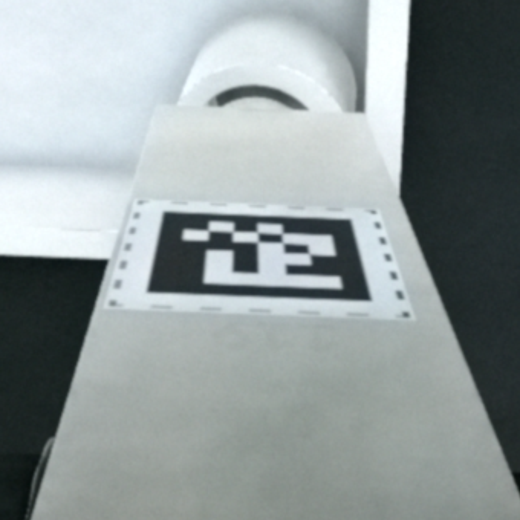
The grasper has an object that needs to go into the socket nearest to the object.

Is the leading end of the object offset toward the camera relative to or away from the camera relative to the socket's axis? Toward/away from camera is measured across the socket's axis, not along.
toward
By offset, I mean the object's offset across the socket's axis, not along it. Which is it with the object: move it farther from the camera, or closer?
Move it farther from the camera, 2.0 mm.
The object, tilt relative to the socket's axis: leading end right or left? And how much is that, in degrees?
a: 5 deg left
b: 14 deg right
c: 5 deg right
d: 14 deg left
a
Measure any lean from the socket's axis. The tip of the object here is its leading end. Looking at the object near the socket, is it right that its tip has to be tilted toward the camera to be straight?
Yes
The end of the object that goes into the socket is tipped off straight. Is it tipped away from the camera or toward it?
away
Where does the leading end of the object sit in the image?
(254, 153)
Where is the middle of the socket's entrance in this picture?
(256, 148)
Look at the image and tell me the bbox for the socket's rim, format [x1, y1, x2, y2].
[189, 85, 324, 206]
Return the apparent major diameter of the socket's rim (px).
138 px
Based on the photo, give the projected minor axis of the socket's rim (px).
121 px
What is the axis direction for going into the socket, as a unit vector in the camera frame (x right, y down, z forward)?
[0.11, -0.52, 0.85]
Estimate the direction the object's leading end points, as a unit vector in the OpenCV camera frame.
[-0.01, -0.37, 0.93]
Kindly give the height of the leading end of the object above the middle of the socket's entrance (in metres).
0.0057 m
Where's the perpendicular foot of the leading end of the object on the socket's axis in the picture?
(253, 163)
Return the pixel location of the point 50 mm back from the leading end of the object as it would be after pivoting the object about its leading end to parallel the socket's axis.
(211, 330)
